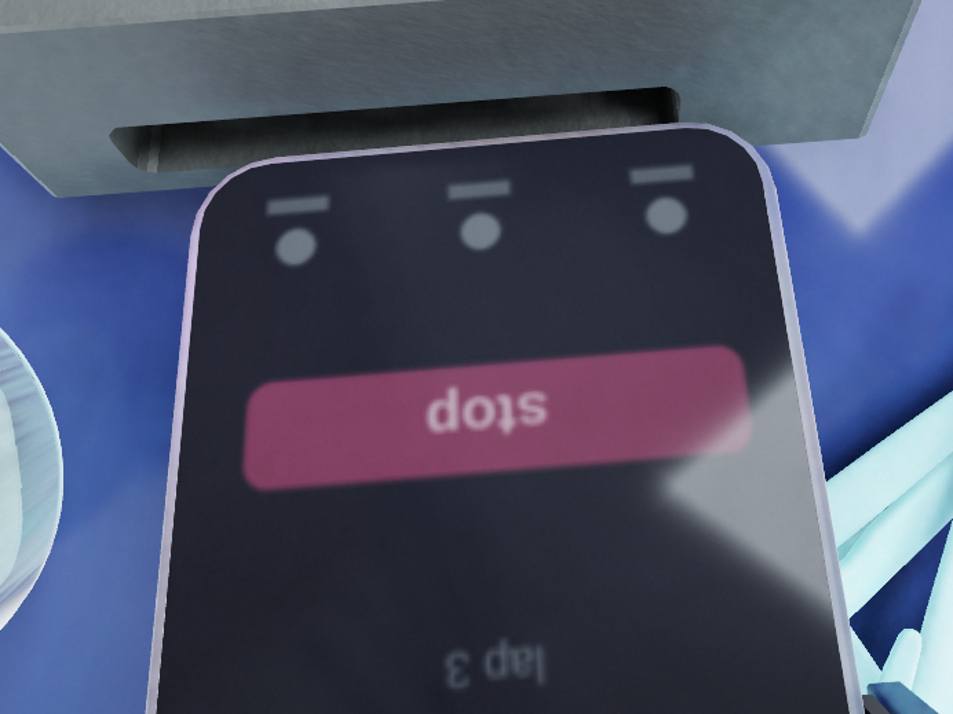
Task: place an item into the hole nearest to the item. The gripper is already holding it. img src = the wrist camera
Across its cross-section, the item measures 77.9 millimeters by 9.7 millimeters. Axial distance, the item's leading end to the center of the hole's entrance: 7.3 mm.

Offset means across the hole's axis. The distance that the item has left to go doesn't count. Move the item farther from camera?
Yes

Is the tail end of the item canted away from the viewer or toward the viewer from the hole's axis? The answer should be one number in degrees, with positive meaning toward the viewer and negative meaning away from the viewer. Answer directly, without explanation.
1
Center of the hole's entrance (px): [399, 131]

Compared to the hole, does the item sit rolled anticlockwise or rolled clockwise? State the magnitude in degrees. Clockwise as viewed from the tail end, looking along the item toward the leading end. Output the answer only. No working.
1° anticlockwise
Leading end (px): [481, 150]
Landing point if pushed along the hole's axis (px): [480, 105]
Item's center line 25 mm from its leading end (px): [488, 319]
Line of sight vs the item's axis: 61°
